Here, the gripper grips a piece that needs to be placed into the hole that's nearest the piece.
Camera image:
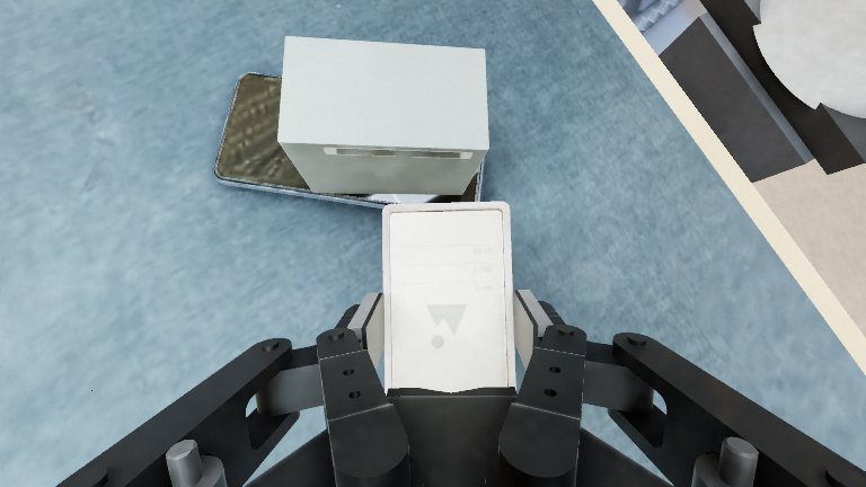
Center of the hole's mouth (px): (399, 153)
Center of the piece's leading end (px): (445, 203)
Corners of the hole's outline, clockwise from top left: (333, 148), (463, 152), (460, 158), (336, 154)
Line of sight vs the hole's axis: 65°
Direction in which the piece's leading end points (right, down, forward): [-0.02, -1.00, 0.05]
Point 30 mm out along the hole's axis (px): (399, 217)
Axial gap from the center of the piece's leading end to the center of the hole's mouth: 24.2 mm
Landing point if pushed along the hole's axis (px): (444, 152)
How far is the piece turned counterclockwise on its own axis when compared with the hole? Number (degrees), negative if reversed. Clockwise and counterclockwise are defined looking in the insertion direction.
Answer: +8
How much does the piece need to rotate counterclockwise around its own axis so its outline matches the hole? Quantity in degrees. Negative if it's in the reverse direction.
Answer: -8
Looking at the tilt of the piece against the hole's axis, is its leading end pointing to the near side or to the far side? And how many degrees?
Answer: Near side, 8°
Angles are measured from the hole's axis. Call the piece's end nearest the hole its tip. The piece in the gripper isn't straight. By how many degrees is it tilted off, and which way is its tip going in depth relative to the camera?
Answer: 8°, tip toward the camera
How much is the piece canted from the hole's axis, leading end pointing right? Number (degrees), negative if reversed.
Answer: -1
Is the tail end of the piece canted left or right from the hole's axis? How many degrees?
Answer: Right, 1°
